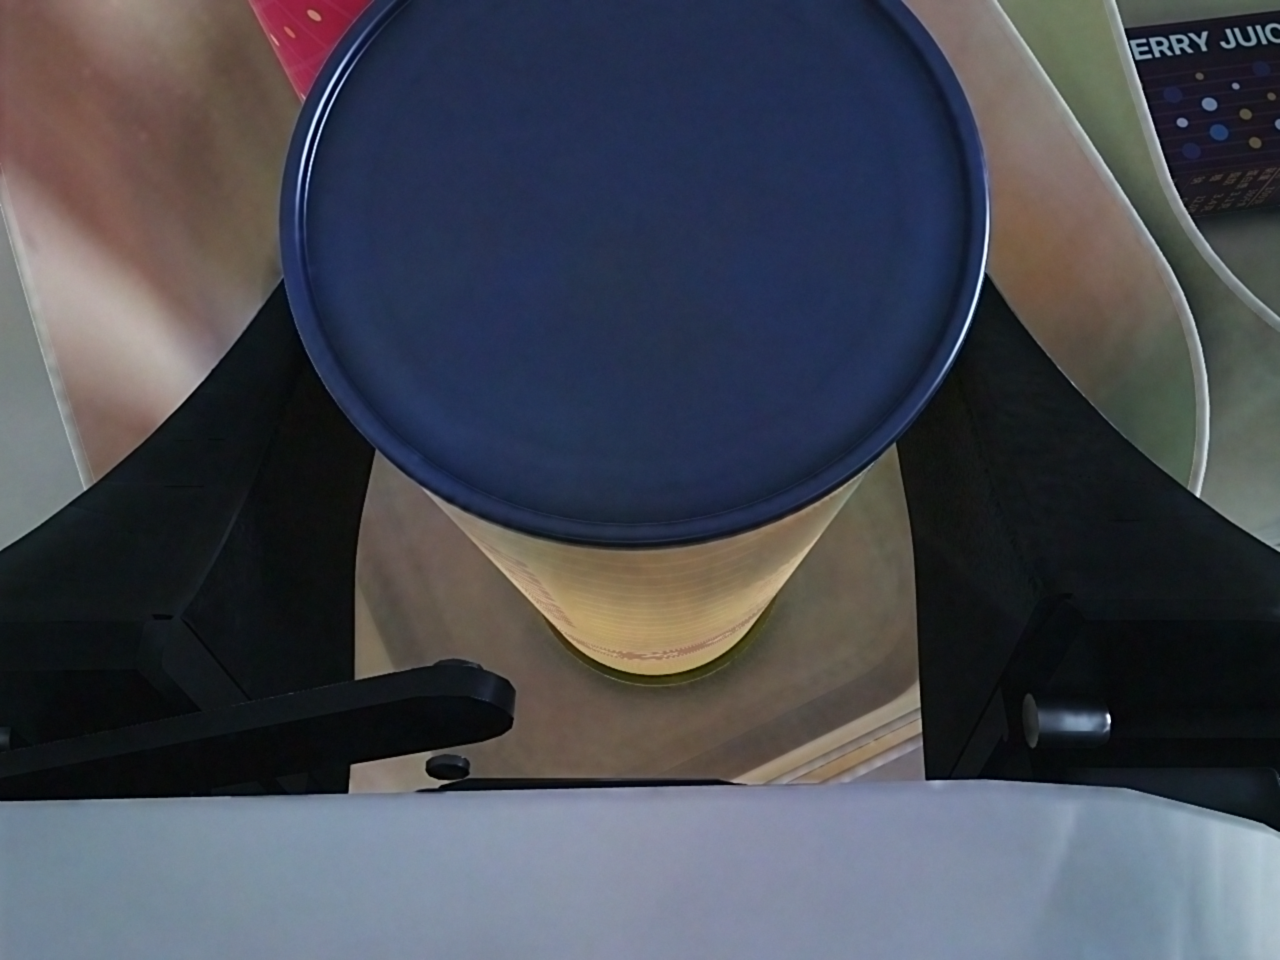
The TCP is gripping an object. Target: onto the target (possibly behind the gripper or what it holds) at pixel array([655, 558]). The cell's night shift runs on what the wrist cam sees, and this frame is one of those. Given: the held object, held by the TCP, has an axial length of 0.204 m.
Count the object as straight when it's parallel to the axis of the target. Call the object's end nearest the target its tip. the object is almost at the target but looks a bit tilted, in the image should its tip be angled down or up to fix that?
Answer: its tip should be angled down.
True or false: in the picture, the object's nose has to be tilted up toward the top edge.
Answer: False
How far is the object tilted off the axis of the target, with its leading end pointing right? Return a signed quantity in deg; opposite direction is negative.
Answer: -1
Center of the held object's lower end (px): [653, 551]
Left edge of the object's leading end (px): [532, 552]
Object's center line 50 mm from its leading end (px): [651, 516]
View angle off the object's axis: 9°
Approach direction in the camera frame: [0.04, 0.32, 0.95]
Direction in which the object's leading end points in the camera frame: [0.02, 0.23, 0.97]
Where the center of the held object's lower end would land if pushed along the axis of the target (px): [654, 559]
